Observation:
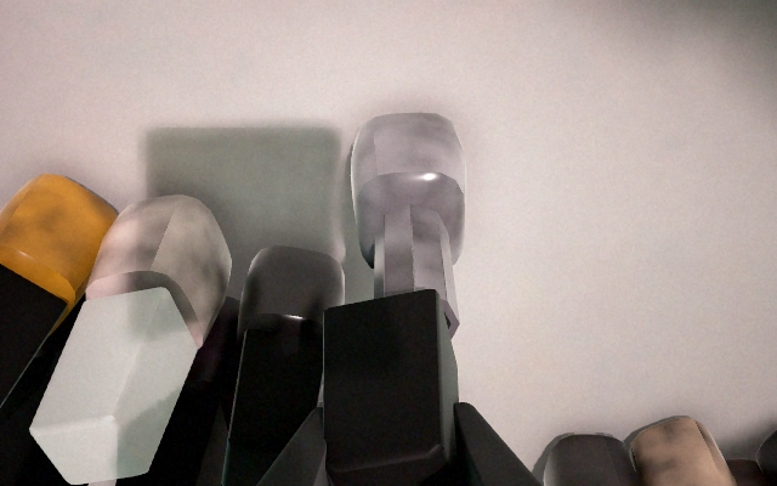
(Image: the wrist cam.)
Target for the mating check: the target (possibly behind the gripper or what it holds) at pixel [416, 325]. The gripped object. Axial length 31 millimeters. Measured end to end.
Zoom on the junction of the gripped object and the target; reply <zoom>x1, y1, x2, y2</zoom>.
<zoom>240, 196, 530, 486</zoom>
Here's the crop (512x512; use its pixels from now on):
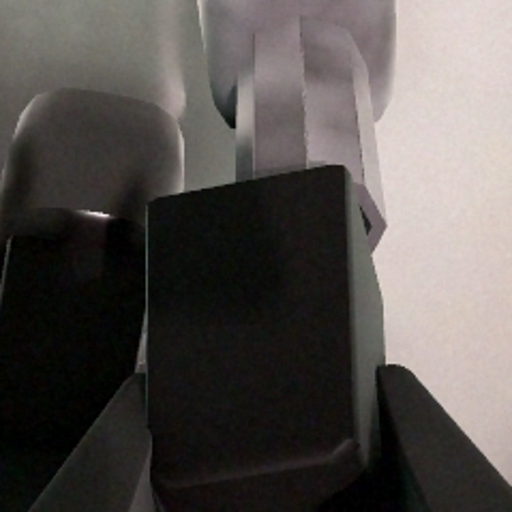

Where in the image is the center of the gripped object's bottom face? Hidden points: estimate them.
(268, 257)

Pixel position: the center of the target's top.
(310, 229)

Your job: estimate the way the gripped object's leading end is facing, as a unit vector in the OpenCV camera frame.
[-0.01, -0.57, 0.82]

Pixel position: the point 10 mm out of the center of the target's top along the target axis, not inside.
(314, 300)

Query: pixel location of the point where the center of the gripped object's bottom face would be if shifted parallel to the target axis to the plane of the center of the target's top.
(267, 229)

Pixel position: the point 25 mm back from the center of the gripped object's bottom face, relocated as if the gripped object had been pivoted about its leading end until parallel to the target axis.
(270, 468)

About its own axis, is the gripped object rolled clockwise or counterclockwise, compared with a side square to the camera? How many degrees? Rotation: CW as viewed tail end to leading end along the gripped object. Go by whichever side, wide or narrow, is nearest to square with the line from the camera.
Counterclockwise, 12°

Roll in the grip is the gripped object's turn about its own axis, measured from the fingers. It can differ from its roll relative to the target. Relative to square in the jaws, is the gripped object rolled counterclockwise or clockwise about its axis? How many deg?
Counterclockwise, 12°

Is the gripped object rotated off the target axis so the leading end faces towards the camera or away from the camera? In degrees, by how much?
0°
